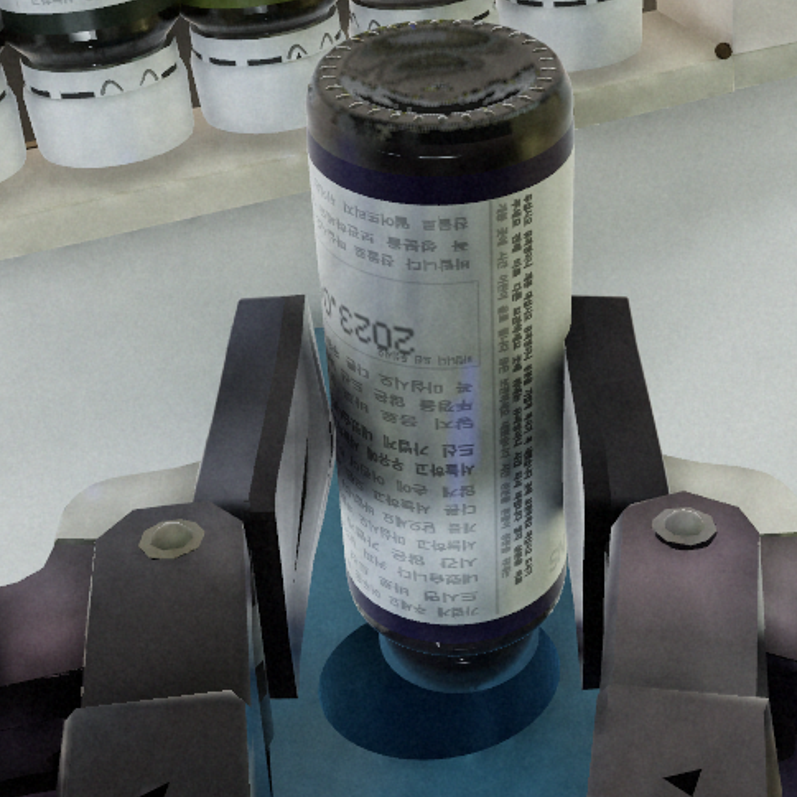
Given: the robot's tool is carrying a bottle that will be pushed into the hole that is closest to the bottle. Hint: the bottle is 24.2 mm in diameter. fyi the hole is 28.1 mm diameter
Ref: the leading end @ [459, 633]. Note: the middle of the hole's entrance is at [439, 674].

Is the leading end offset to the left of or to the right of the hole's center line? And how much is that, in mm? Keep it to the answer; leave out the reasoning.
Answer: Right, 2.9 mm

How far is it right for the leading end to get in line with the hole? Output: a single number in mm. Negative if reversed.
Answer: -2.9
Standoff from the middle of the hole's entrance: 5.8 mm
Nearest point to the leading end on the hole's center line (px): [434, 635]
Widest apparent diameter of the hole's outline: 243 px
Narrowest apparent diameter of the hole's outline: 157 px

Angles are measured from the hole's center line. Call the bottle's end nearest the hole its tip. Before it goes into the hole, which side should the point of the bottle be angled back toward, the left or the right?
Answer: It should be angled back toward the right.

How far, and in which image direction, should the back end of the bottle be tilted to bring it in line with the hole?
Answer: 3.4° to the left
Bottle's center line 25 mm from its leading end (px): [453, 463]
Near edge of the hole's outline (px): [449, 758]
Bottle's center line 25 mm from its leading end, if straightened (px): [436, 448]

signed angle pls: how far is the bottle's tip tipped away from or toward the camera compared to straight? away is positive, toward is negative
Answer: +6.9°

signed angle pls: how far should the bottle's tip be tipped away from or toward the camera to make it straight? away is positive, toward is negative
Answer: -6.9°
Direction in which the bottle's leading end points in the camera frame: [0.01, 0.80, 0.60]
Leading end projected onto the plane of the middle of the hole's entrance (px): [464, 672]
